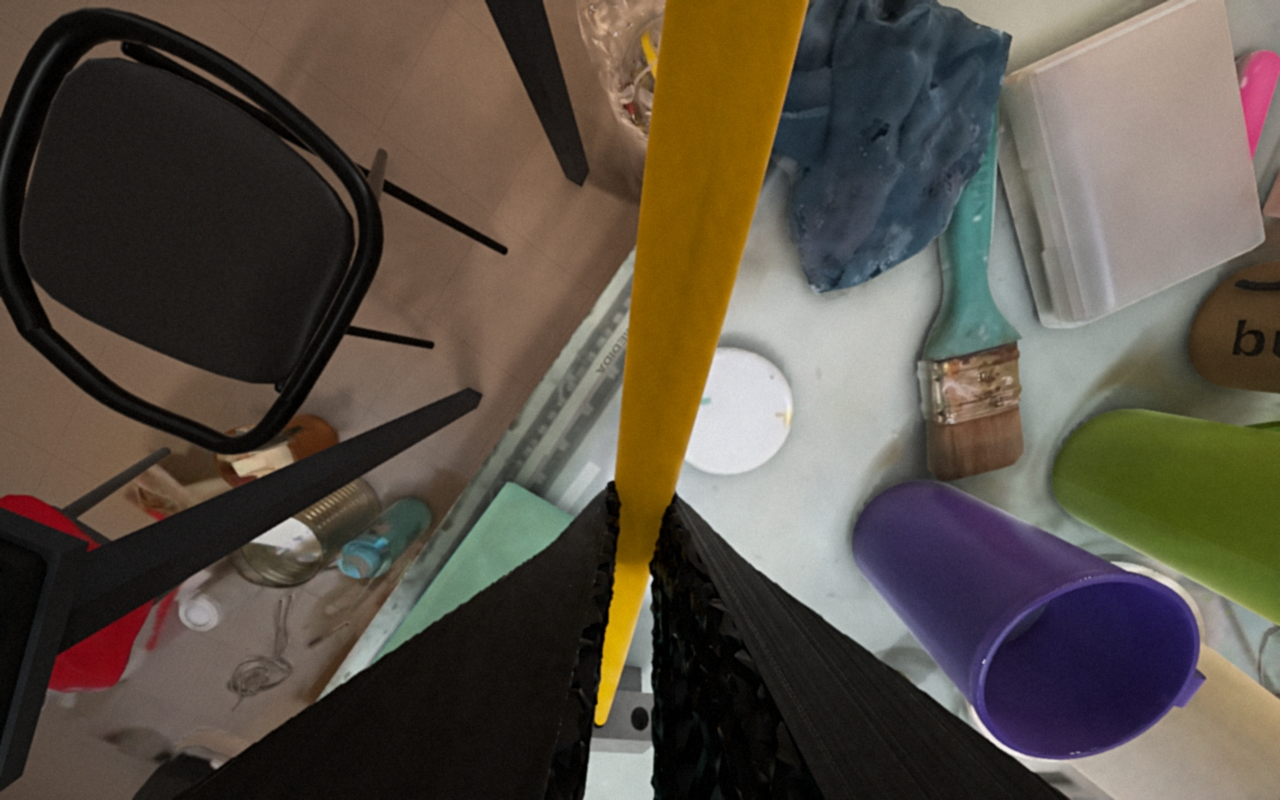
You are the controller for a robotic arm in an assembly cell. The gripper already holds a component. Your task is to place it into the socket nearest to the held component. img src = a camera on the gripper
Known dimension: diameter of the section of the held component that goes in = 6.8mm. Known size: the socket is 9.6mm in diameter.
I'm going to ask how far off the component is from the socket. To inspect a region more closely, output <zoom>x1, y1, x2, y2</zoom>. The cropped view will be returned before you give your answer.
<zoom>530, 680, 630, 780</zoom>
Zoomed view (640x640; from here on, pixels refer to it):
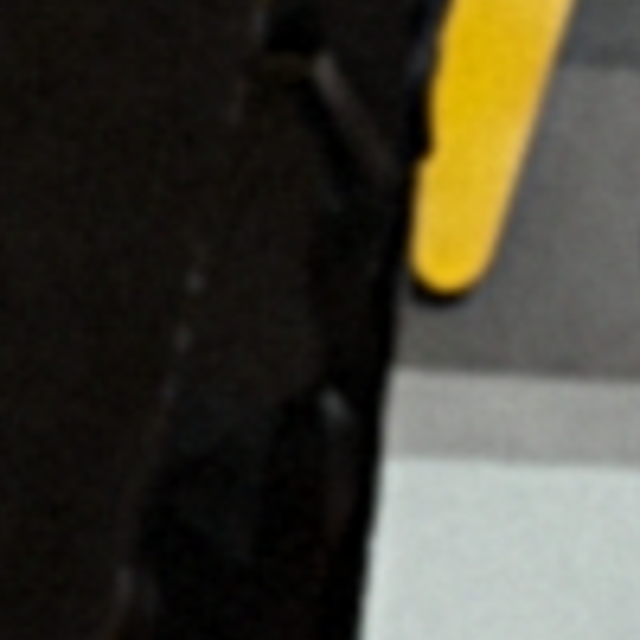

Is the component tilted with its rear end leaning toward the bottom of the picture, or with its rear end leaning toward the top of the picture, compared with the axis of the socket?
Up

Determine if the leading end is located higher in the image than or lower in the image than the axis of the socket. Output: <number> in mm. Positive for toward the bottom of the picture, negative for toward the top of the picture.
2.6

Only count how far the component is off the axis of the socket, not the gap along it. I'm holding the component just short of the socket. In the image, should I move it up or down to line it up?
up
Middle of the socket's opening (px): (437, 229)
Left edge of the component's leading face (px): (409, 233)
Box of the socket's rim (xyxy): [375, 152, 498, 309]
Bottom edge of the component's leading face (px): (448, 288)
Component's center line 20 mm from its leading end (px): (467, 153)
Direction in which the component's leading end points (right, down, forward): [-0.12, 0.78, 0.61]
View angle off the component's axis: 13 deg

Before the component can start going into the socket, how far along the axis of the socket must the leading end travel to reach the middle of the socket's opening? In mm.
Hard to tell when looking along the axis: roughly 1 to 27 mm. A look from the side would help.
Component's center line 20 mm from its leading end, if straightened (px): (492, 167)
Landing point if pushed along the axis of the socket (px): (429, 271)
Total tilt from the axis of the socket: 5 deg
